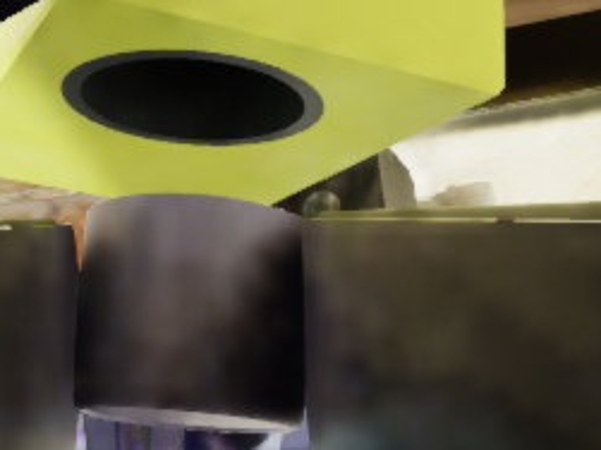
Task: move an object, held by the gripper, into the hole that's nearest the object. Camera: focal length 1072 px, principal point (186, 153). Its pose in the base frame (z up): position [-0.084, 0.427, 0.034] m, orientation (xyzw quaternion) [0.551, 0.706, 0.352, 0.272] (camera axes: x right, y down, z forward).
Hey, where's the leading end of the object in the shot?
(200, 225)
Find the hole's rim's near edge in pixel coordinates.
(194, 58)
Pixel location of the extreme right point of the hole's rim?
(304, 111)
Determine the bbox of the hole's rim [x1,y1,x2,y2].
[79, 57, 304, 140]
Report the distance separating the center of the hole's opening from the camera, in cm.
8.9 cm
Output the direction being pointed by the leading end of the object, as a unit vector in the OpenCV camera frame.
[0.09, -0.94, 0.32]
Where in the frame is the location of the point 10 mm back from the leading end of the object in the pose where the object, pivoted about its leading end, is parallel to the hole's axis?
(190, 353)
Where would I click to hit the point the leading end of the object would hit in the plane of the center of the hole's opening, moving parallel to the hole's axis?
(210, 97)
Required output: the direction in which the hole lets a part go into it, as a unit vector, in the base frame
[-0.34, 0.00, -0.94]
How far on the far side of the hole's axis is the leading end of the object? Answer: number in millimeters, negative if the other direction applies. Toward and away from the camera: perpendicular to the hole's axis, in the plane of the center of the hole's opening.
-1.7
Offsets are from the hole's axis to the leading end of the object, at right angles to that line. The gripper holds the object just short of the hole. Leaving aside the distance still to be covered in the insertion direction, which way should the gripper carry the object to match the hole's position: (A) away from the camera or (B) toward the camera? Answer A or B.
A
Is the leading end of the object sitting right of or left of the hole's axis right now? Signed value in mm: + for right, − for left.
1.5
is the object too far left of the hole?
no
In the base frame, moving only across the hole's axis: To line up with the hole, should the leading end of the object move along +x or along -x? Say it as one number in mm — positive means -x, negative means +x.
-1.9
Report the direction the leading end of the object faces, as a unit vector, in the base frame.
[-0.33, 0.01, -0.94]
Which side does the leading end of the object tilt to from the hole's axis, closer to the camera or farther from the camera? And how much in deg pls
1 degree farther
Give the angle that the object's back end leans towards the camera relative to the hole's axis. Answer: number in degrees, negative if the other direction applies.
1
